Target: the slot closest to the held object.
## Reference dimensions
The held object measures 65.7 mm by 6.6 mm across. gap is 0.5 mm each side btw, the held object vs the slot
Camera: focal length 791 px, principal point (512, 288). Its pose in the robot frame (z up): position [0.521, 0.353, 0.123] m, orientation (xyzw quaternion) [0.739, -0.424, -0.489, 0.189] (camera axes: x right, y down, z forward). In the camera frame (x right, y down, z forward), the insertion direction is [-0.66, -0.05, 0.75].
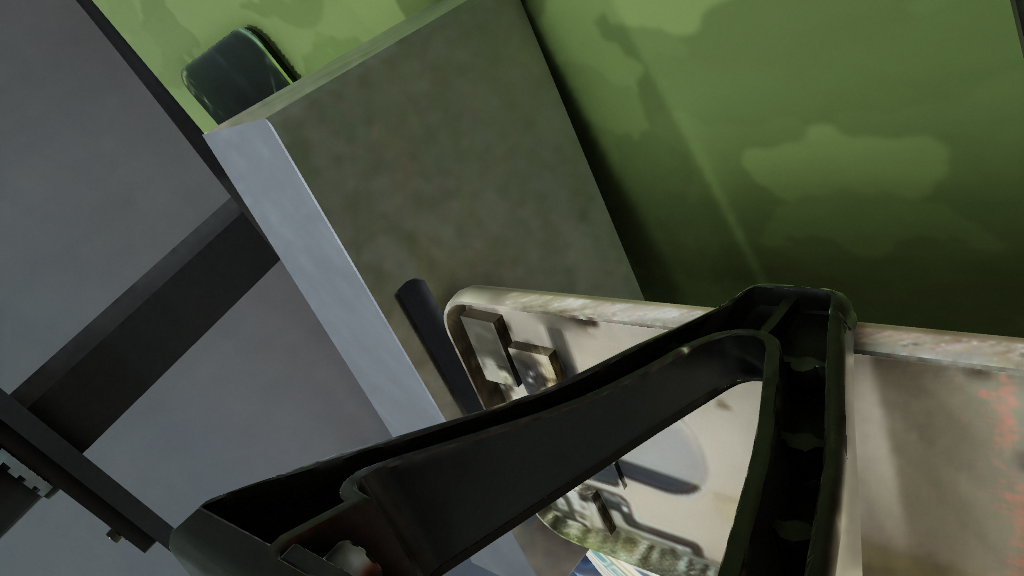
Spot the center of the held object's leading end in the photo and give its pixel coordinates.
(497, 413)
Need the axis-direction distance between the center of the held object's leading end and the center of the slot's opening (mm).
3.9 mm
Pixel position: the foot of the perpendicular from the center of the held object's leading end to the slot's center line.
(489, 412)
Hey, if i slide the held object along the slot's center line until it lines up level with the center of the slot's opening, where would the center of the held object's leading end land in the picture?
(485, 410)
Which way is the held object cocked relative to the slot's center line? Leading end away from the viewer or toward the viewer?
toward
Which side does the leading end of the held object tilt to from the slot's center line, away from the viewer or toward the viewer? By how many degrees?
toward, 4 deg
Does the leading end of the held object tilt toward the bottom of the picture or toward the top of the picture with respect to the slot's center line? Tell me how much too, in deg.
0 deg
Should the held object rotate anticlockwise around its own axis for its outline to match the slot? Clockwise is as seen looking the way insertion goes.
yes
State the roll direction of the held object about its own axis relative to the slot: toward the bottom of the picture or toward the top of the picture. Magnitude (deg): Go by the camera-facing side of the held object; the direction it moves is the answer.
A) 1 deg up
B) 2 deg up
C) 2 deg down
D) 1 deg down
B
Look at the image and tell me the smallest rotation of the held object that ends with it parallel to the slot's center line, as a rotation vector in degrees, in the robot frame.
[-1, -2, 4]
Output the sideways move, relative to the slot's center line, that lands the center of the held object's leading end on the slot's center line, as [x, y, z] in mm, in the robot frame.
[1.3, 1.5, 1.2]
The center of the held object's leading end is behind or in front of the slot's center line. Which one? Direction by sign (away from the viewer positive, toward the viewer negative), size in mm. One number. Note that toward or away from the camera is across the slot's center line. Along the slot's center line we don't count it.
2.3
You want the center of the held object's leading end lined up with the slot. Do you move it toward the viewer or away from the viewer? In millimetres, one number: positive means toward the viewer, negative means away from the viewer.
2.3
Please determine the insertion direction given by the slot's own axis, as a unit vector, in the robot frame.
[-0.75, 0.67, 0.00]
